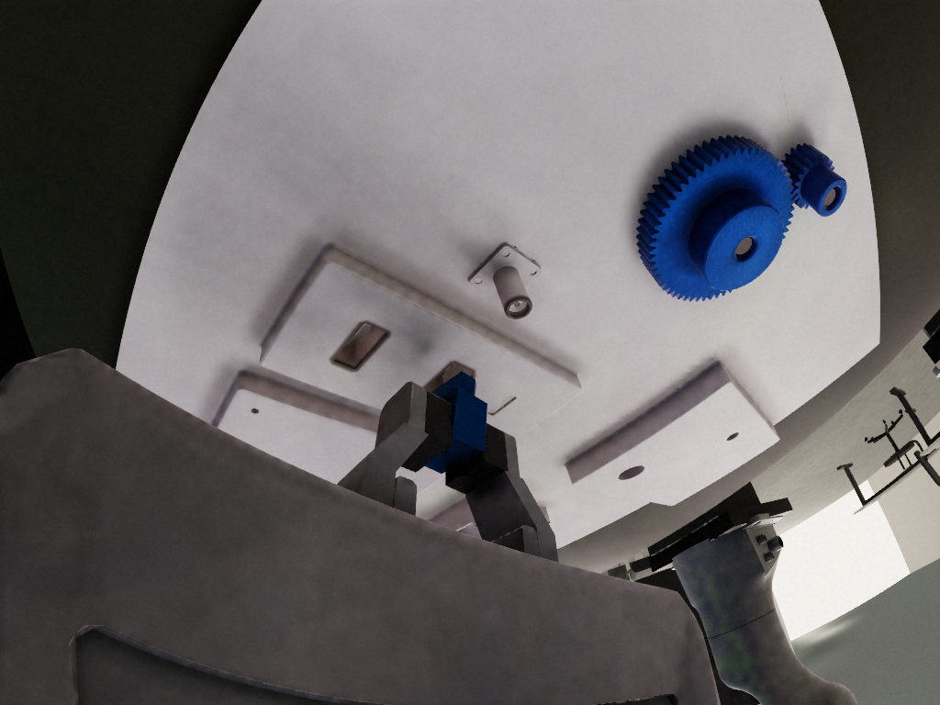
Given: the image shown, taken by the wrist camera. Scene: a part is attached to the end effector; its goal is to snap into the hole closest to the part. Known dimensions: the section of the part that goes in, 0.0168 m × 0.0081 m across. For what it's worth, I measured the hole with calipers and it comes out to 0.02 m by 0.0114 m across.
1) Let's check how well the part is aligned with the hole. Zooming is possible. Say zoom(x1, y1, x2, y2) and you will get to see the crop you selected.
zoom(340, 260, 560, 480)
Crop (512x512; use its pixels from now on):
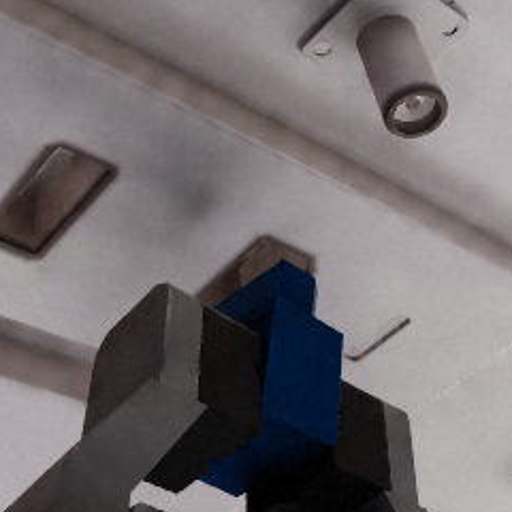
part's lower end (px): [267, 296]
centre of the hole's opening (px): [251, 288]
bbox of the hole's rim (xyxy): [187, 241, 307, 327]
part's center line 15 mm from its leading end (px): [256, 386]
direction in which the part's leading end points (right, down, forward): [0.08, -0.74, 0.66]
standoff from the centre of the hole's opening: 10.9 mm
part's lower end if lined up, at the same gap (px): [261, 345]
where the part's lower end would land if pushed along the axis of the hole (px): [256, 239]
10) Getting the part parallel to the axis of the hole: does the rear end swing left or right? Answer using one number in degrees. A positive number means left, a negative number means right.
-14
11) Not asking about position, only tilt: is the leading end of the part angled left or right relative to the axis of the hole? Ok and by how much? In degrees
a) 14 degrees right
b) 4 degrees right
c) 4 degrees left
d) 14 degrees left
a
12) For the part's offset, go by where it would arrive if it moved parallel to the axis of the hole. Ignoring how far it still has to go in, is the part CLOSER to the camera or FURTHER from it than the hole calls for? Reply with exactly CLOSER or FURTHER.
CLOSER
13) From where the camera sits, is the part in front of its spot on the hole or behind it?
in front
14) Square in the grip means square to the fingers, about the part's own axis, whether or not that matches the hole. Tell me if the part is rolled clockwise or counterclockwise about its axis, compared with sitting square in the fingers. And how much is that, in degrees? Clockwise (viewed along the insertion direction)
0 degrees
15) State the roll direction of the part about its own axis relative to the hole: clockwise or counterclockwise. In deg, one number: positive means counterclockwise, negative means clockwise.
1
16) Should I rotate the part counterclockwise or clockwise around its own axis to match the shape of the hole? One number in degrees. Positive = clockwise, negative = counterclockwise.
1
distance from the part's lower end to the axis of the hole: 11.8 mm
